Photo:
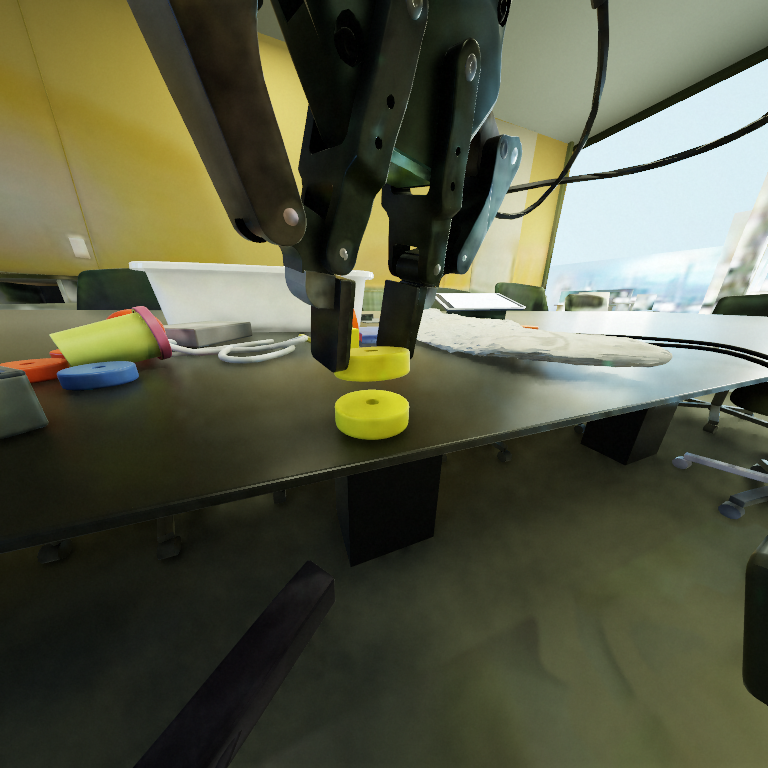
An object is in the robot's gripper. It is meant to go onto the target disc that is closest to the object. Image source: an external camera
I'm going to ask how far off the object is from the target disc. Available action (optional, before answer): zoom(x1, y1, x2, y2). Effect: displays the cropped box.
zoom(310, 280, 470, 440)
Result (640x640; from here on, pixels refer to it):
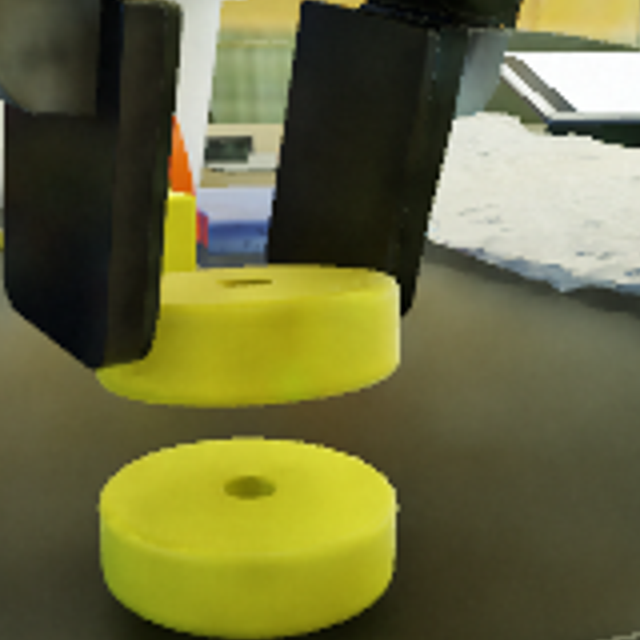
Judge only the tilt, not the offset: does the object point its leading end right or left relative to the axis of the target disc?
right
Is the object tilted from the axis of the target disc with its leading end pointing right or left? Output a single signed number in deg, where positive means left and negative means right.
-3.5
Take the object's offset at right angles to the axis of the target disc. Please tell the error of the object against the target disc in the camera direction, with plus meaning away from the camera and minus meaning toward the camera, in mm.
+2.9 mm
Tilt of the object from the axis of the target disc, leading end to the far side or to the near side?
near side
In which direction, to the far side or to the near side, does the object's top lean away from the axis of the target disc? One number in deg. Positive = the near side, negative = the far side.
-4.4
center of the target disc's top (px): (249, 486)
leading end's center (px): (249, 372)
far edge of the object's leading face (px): (250, 345)
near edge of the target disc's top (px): (248, 554)
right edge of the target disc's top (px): (395, 486)
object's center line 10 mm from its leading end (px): (244, 289)
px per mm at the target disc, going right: 8.2
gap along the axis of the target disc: 13.7 mm
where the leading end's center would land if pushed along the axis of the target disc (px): (249, 477)
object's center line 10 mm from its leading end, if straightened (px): (249, 290)
